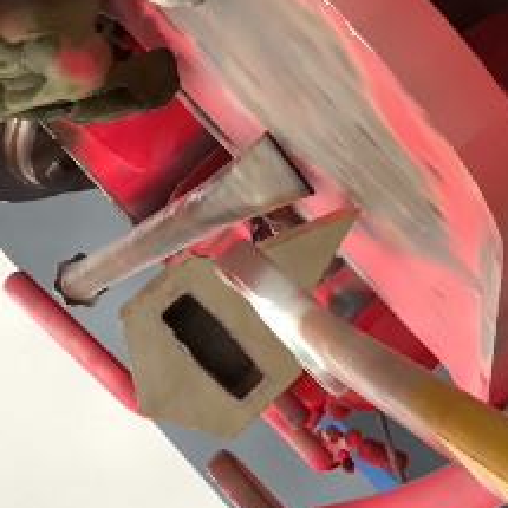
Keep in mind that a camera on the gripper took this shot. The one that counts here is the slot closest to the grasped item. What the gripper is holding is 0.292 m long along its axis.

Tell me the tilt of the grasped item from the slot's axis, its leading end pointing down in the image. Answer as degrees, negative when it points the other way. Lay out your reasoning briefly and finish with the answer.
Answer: Leading end at (274, 307)
50 mm back along its center line: (335, 346)
If it were straight, that would be at (309, 329)
The difference has a component of 17.7 px down in the image
At about 6.09 px/mm, that's 17.7 / 6.09 = 2.9 mm
Its tail end leans asin(2.9 / 50) = 3° that way, so its leading end points up in the image
So: -3

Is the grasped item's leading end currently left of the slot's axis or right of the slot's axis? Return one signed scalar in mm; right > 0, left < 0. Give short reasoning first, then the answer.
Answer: Leading end at (274, 307), slot at (212, 346)
Gap along the axis ≈ 216.3 mm
Pushed straight in, it lands at (200, 259)
Its miss has a component of 12.9 px left
Scale that way ≈ 2.98 px/mm
Offset = 12.9 / 2.98 = 4.3 mm
So: -4.3

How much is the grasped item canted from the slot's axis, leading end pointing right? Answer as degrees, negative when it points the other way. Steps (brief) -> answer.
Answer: Leading end at (274, 307)
50 mm back along its center line: (335, 346)
If it were straight, that would be at (309, 329)
The difference has a component of 26.8 px right
At about 6.0 px/mm, that's 26.8 / 6.0 = 4.5 mm
Its tail end leans asin(4.5 / 50) = 5° that way, so its leading end points left
So: -5

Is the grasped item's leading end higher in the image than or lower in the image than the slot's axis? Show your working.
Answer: Leading end at (274, 307), slot at (212, 346)
Gap along the axis ≈ 216.3 mm
Pushed straight in, it lands at (200, 259)
Its miss has a component of 87.3 px up in the image
Scale that way ≈ 2.96 px/mm
Offset = 87.3 / 2.96 = 29.5 mm
So: higher
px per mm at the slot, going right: 3.0
